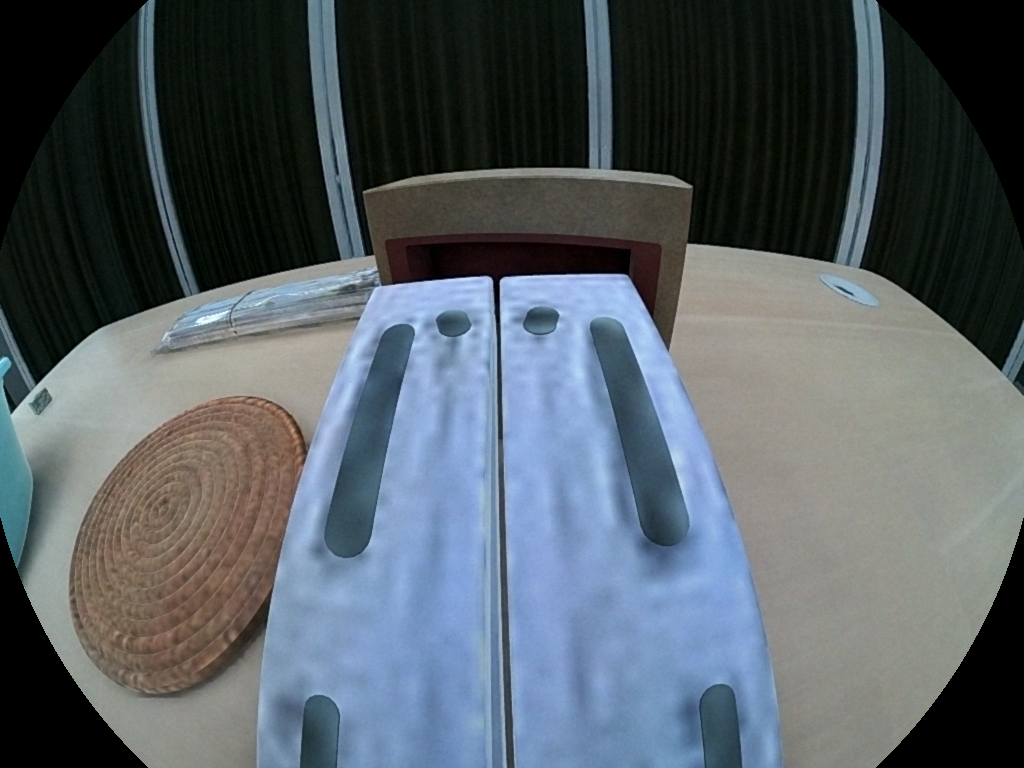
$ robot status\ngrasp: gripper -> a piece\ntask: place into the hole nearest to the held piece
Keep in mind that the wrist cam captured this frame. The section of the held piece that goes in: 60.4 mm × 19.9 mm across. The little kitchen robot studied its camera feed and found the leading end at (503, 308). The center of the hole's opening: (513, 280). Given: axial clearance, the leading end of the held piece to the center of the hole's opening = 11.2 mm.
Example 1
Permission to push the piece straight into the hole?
Not yet. Tilt the piece's rear end 16.0° left and 8.5° up in the image, pivoting on its leading end. Twist it 2.6° counterclockwise, as seen from its rear end. Shift the piece 3.1 mm up in the image. Then guide it straight in.
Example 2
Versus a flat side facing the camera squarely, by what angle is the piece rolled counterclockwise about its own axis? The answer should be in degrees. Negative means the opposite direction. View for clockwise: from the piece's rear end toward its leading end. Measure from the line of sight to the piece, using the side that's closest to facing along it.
1.1
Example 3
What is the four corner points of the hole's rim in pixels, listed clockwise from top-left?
(404, 244), (635, 248), (627, 326), (416, 311)
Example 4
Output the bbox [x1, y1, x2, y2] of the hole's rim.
[404, 244, 635, 326]
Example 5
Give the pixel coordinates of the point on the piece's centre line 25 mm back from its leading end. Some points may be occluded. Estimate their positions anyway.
(505, 382)
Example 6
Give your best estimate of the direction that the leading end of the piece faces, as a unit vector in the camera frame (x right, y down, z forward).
[-0.03, -0.72, 0.69]
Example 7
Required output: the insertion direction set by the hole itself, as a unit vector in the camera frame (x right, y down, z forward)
[0.25, -0.60, 0.76]
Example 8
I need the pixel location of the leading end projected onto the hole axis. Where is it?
(501, 297)
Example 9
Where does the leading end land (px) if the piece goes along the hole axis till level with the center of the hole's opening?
(514, 291)
